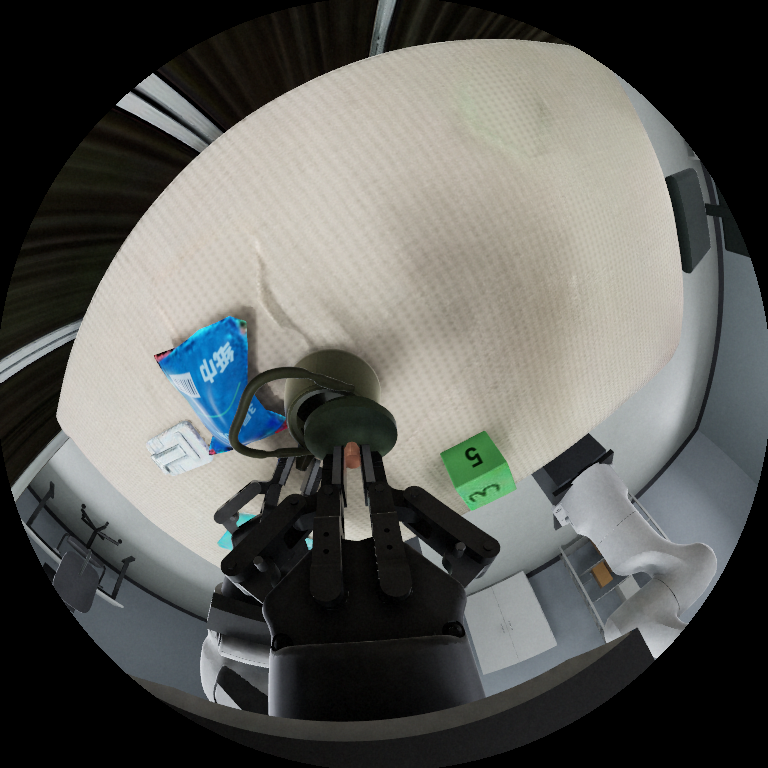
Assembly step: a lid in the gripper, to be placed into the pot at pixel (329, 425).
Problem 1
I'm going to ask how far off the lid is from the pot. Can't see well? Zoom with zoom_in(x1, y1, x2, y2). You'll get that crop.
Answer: zoom_in(260, 300, 470, 510)
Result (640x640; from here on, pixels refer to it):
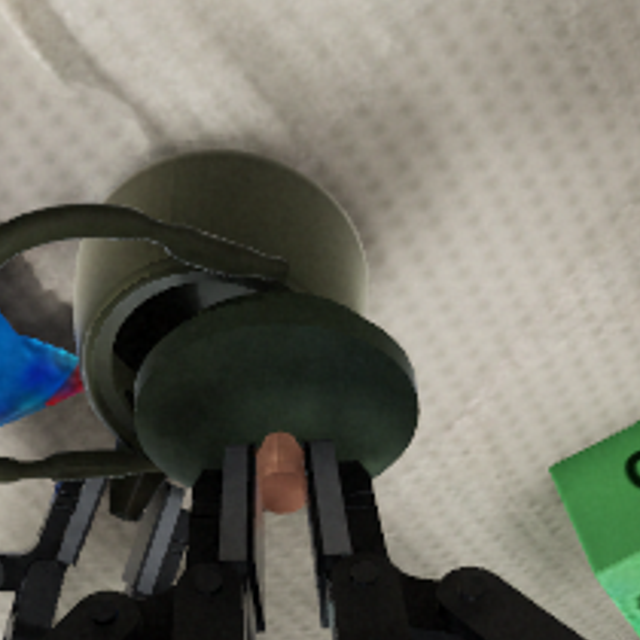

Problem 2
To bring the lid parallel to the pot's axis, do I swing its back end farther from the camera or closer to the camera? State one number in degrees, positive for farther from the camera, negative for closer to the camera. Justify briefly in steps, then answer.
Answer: Leading end at (275, 378)
30 mm back along its center line: (280, 480)
If it were straight, that would be at (277, 459)
The difference has a component of 23.3 px farther from the camera
At about 3.51 px/mm, that's 23.3 / 3.51 = 6.6 mm
Its back end leans asin(6.6 / 30) = 13° that way, so its leading end points closer to the camera
Answer: -13

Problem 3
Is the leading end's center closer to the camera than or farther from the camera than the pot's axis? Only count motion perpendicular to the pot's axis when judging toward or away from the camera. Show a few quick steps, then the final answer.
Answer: Leading end at (275, 378), pot at (212, 380)
Gap along the axis ≈ 27.4 mm
Pushed straight in, it lands at (273, 320)
Its miss has a component of 63.1 px closer to the camera
Scale that way ≈ 3.05 px/mm
Offset = 63.1 / 3.05 = 20.7 mm
Answer: Closer
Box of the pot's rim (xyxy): [90, 272, 333, 472]
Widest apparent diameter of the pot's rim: 244 px
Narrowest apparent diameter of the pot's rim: 200 px
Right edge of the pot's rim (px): (334, 385)
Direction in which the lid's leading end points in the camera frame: [-0.12, -0.63, 0.77]
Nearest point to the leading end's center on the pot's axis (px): (206, 442)
